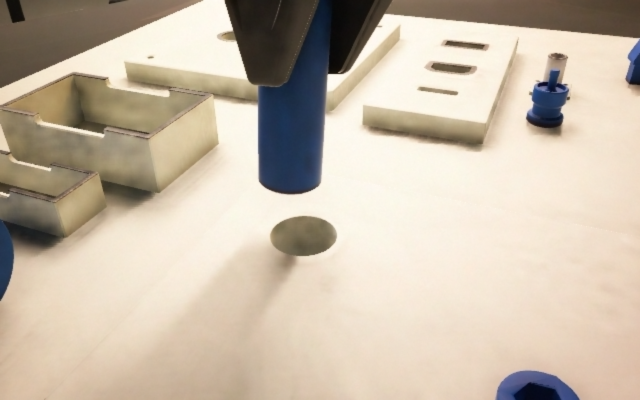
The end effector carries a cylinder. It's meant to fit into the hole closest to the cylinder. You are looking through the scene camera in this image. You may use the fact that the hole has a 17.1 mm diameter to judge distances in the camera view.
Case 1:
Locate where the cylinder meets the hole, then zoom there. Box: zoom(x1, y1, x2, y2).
zoom(120, 0, 440, 320)
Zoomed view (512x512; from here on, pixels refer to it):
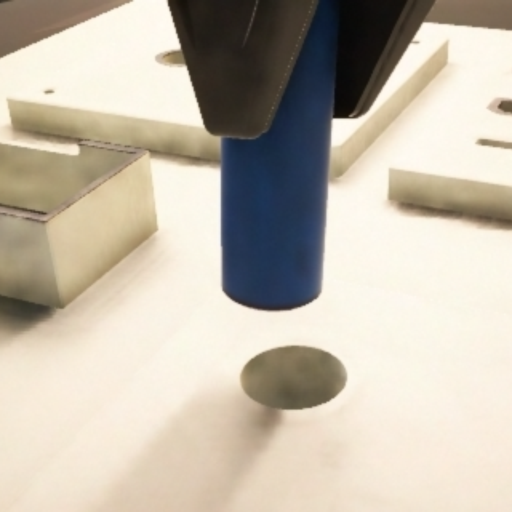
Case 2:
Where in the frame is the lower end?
(271, 288)
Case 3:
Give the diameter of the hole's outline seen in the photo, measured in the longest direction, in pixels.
106 px
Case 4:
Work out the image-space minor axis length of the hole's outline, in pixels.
63 px
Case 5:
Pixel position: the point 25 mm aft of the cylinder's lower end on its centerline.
(276, 134)
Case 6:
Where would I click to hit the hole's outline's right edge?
(347, 373)
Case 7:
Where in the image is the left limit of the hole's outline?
(239, 377)
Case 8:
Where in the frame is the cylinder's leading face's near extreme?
(272, 313)
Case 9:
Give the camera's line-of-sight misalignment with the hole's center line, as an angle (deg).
54°
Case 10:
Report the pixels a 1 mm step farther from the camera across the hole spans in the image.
3.7
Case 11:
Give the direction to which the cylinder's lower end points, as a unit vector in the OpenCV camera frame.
[-0.05, 0.86, 0.50]
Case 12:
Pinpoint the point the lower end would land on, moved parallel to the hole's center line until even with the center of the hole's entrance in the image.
(275, 362)
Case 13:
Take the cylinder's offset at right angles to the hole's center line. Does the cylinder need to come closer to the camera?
Yes.
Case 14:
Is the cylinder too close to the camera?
No.
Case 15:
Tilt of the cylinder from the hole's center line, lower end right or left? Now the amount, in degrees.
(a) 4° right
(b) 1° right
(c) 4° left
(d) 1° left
c
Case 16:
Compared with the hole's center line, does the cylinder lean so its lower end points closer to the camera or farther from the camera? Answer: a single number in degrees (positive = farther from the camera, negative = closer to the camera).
-3
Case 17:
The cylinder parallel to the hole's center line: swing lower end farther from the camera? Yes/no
yes
